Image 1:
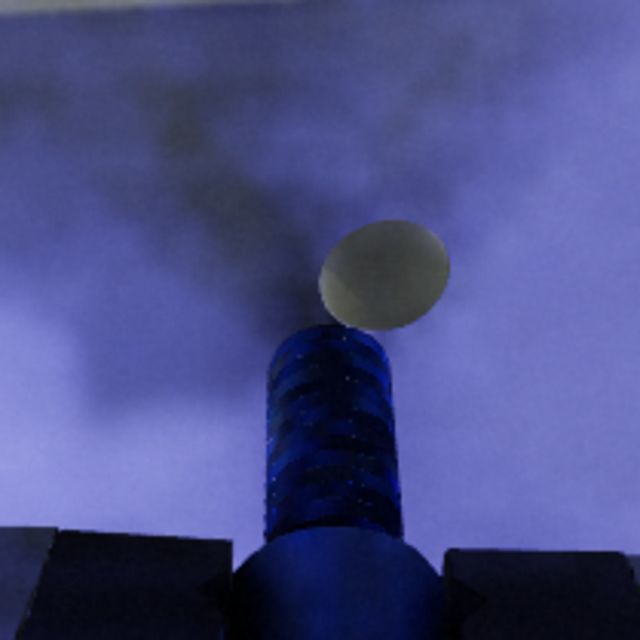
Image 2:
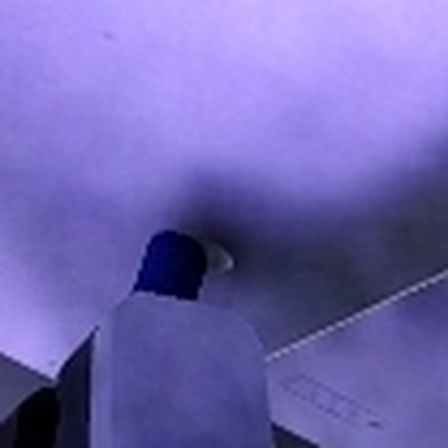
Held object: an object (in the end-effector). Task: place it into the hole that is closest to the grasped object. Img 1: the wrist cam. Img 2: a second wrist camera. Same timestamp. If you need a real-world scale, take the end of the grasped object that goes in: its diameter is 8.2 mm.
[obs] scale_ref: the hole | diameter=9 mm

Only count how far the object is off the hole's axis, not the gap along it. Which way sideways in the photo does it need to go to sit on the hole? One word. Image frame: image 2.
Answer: right
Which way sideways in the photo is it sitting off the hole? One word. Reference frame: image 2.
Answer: left
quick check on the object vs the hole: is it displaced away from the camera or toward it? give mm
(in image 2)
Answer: toward the camera, 5.6 mm
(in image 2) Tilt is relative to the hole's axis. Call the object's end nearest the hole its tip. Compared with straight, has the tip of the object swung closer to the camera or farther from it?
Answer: farther
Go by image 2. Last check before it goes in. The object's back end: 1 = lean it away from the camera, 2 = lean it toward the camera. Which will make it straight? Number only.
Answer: 1
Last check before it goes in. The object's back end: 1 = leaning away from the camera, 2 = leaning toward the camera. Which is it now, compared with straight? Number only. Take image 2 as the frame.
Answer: 2
